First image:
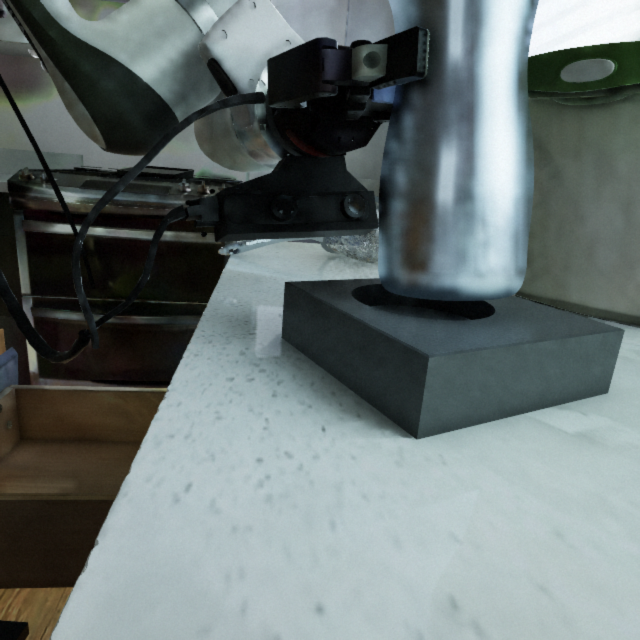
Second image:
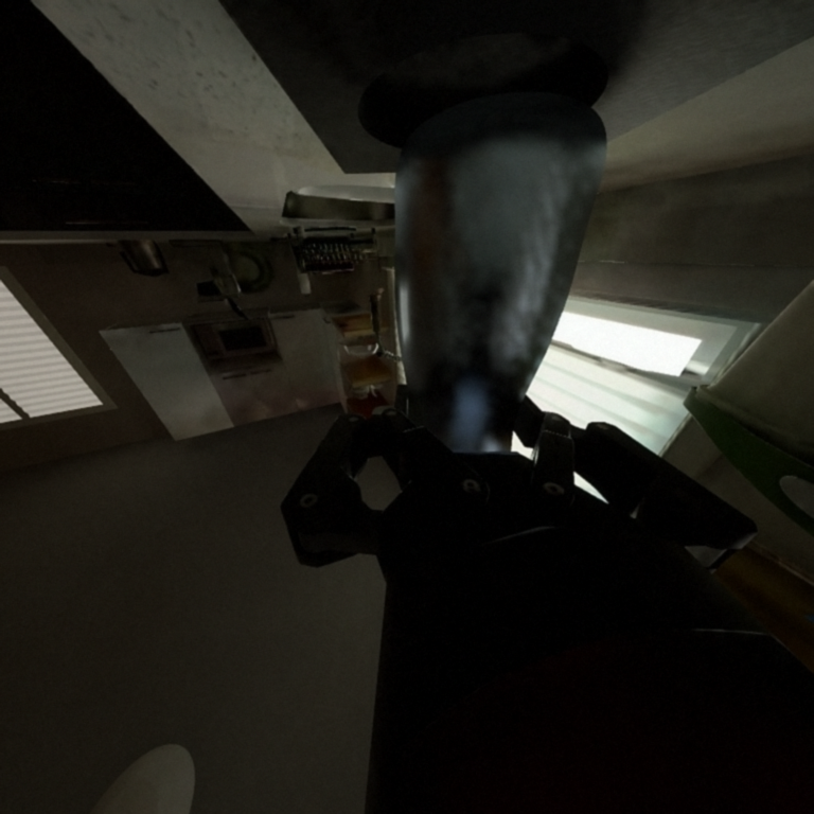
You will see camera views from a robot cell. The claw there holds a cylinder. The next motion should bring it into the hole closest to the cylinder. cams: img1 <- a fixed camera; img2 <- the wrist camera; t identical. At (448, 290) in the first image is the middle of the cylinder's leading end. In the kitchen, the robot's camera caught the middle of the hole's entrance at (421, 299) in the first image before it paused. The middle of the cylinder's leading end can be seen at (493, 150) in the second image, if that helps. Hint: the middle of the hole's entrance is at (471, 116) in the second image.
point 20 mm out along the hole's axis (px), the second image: (465, 188)
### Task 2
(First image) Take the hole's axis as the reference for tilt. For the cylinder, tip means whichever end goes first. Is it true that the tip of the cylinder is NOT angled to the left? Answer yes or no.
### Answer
yes
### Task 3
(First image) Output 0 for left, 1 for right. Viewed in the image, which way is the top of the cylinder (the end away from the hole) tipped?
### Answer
0
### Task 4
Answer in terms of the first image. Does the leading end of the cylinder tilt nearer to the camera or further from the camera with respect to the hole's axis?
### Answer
nearer
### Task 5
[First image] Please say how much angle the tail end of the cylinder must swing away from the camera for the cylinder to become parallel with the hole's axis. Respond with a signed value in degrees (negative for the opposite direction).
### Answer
-2
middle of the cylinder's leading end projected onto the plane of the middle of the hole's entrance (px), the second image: (496, 124)
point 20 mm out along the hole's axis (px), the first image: (426, 266)
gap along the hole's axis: 7.2 mm
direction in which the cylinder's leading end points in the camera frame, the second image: [0.02, -0.89, -0.46]
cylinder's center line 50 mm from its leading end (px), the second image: (476, 284)
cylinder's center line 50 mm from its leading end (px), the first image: (452, 202)
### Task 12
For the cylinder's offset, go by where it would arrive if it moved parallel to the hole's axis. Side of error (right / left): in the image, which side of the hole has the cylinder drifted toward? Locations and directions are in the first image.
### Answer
Right
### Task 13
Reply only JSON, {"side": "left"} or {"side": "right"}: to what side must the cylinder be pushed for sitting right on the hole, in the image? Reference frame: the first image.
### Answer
{"side": "left"}
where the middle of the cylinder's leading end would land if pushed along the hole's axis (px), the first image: (446, 301)
